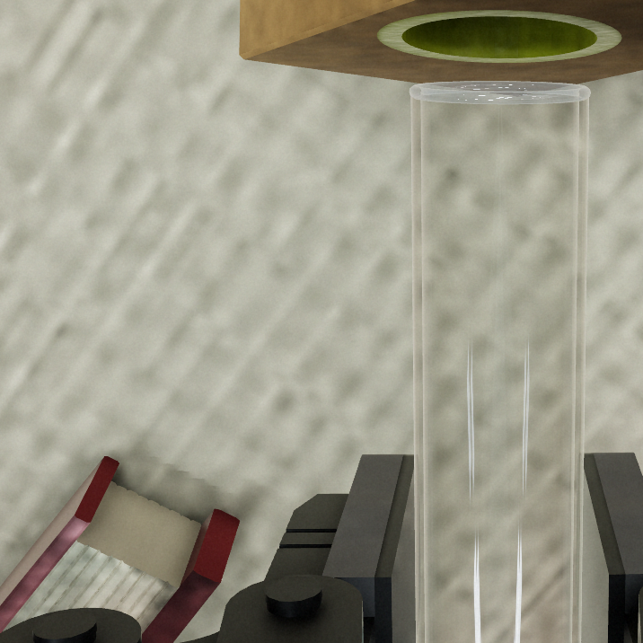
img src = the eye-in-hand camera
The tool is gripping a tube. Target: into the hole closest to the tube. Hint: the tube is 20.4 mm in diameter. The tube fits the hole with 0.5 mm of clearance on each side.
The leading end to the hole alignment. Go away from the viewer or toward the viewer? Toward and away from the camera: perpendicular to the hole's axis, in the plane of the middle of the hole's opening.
Toward
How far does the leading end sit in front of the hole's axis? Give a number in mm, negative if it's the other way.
-4.3
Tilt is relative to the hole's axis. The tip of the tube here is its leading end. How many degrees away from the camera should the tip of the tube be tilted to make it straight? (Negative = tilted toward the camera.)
14°
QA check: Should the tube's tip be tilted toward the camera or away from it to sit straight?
The tip should be tilted 14° away from the camera.
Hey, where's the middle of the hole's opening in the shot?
(499, 39)
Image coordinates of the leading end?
(500, 85)
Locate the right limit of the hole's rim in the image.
(597, 39)
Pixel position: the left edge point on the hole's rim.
(401, 38)
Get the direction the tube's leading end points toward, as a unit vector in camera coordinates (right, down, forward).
[0.01, -0.99, -0.17]
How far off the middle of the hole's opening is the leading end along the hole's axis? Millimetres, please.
4.4 mm
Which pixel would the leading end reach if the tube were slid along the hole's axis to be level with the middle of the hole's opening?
(500, 47)
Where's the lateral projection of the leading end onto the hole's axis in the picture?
(499, 78)
